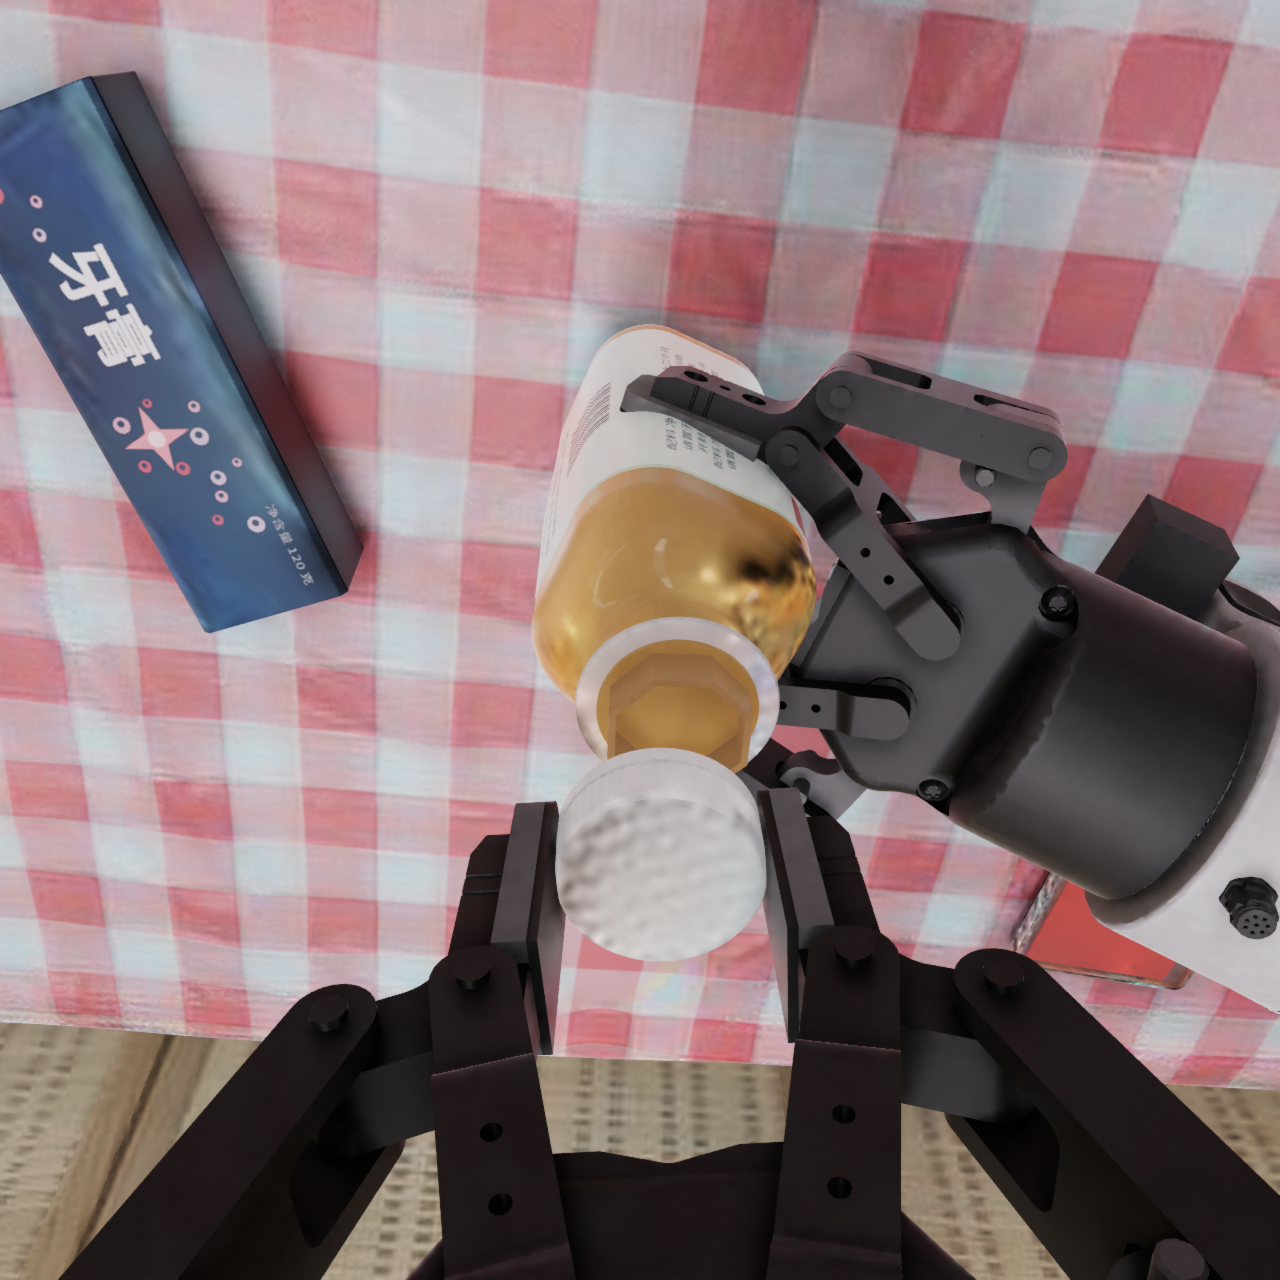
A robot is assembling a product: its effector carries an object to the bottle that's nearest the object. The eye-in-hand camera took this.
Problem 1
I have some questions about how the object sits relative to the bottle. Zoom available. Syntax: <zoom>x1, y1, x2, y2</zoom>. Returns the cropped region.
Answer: <zoom>410, 560, 830, 980</zoom>
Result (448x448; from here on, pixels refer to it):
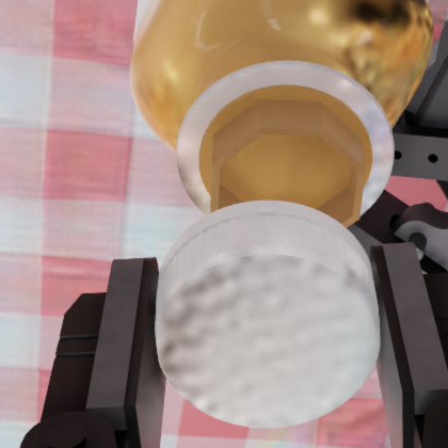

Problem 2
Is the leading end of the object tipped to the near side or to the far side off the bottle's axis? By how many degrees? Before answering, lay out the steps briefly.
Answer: Leading end at (266, 292)
10 mm back along its center line: (267, 330)
If it were straight, that would be at (267, 335)
The difference has a component of 4.6 px to the near side
At about 4.73 px/mm, that's 4.6 / 4.73 = 1.0 mm
Its back end leans asin(1.0 / 10) = 6° that way, so its leading end points to the far side
Answer: 6° to the far side

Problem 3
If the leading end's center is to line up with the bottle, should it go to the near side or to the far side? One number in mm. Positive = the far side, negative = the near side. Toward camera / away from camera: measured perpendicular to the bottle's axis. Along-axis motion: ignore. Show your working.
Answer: Leading end at (266, 292), bottle at (287, 192)
Gap along the axis ≈ 29.3 mm
Pushed straight on, it lands at (263, 185)
Its miss has a component of 7.8 px to the near side
Scale that way ≈ 4.34 px/mm
Offset = 7.8 / 4.34 = 1.8 mm
Answer: 1.8

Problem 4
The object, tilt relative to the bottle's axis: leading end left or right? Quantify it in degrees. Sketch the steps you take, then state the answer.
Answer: Leading end at (266, 292)
10 mm back along its center line: (267, 330)
If it were straight, that would be at (267, 335)
The difference has a component of 0.7 px right
At about 6.4 px/mm, that's 0.7 / 6.4 = 0.1 mm
Its back end leans asin(0.1 / 10) = 1° that way, so its leading end points left
Answer: 1° left

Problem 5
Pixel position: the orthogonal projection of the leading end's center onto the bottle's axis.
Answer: (292, 299)

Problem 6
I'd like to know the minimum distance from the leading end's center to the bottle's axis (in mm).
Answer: 4.6
